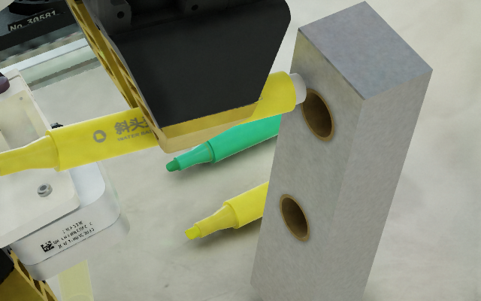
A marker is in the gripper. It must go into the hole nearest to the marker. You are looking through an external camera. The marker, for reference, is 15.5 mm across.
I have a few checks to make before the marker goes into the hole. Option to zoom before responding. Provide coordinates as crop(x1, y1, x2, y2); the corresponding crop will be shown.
crop(220, 10, 390, 180)
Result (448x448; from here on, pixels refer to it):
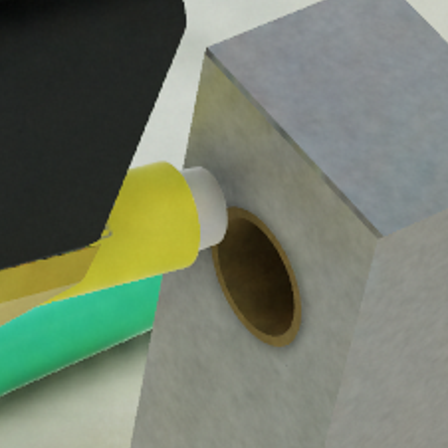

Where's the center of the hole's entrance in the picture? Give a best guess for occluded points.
(255, 277)

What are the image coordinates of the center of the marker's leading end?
(209, 204)

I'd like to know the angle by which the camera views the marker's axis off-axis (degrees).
65°

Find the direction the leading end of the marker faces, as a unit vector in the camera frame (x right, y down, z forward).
[0.89, -0.24, 0.38]

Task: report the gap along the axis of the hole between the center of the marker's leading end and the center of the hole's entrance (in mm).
2.1 mm

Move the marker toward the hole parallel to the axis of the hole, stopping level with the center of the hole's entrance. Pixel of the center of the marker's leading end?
(221, 199)

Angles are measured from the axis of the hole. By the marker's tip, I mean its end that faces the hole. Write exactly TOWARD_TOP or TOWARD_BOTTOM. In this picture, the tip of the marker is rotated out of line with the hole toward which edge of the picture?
TOWARD_BOTTOM

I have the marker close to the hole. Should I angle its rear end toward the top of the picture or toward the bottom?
Bottom

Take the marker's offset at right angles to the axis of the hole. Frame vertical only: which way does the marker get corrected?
Toward the bottom
